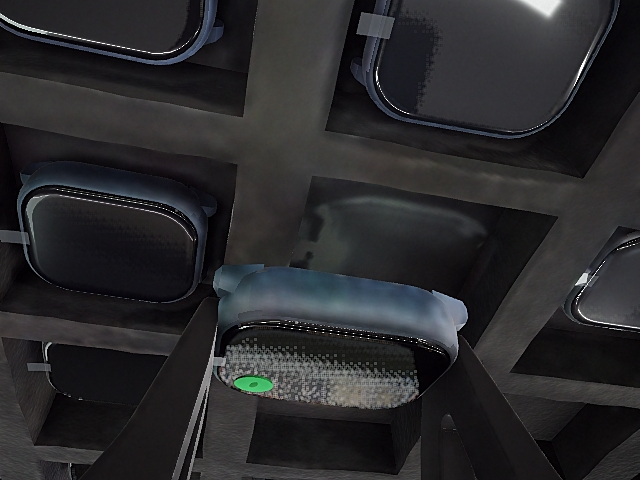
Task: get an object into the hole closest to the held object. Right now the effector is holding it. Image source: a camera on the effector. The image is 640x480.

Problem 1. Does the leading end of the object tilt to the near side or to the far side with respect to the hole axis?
near side

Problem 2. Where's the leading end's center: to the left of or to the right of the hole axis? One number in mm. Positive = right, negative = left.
-16.2

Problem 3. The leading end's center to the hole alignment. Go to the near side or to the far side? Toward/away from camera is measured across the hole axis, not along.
far side

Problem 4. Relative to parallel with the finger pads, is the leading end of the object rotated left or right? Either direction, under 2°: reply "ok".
ok

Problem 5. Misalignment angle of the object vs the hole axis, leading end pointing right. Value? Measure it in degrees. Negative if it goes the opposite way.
5

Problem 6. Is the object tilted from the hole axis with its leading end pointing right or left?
right

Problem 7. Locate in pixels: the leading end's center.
(330, 309)

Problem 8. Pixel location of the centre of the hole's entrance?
(398, 287)

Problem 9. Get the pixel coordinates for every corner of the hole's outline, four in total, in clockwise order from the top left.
(311, 171), (559, 215), (460, 369), (268, 345)

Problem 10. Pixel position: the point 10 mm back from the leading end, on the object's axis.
(328, 354)

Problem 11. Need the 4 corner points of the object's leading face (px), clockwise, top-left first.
(245, 253), (447, 284), (394, 352), (232, 331)

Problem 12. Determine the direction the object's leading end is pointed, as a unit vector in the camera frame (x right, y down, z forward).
[0.04, -0.80, 0.60]

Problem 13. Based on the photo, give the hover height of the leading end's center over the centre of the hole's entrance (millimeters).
20.1

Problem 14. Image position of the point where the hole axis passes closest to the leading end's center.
(410, 350)

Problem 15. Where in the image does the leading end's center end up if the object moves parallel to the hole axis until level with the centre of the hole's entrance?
(327, 246)

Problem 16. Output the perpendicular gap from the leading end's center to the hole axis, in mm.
23.1
